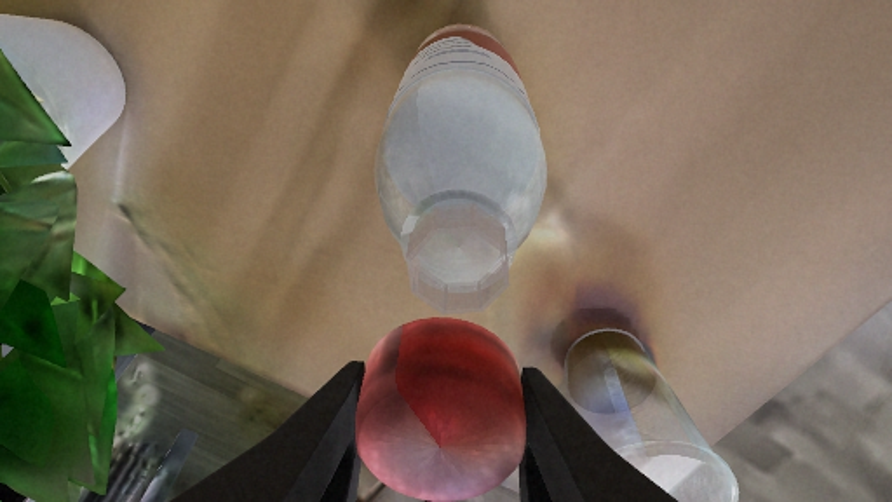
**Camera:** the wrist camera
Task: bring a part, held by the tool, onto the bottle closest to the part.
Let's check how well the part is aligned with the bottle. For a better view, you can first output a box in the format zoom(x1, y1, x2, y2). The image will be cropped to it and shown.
zoom(250, 162, 590, 502)
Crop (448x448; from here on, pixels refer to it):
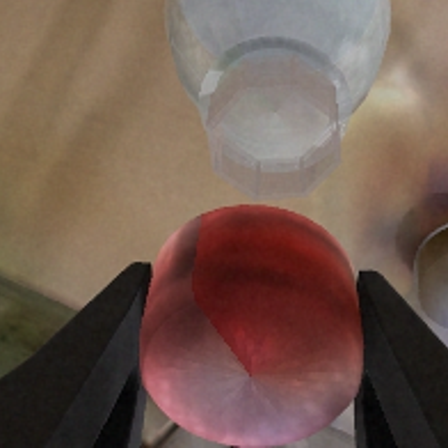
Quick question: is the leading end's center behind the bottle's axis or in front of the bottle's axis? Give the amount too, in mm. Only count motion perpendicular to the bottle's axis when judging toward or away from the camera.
6 mm behind
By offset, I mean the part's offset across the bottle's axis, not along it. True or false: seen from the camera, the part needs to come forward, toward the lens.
True
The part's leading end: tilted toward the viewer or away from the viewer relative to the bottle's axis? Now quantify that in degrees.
1 deg away
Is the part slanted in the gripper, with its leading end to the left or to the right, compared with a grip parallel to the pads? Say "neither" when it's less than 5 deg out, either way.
neither
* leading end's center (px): (254, 289)
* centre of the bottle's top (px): (273, 145)
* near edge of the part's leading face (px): (256, 204)
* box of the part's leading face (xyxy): [152, 204, 356, 364]
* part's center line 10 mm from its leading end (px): (252, 337)
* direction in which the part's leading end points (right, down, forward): [0.02, -0.48, 0.88]
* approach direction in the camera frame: [0.03, -0.49, 0.87]
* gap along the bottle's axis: 34 mm
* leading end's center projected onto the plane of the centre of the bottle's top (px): (259, 170)
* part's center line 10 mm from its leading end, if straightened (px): (252, 337)
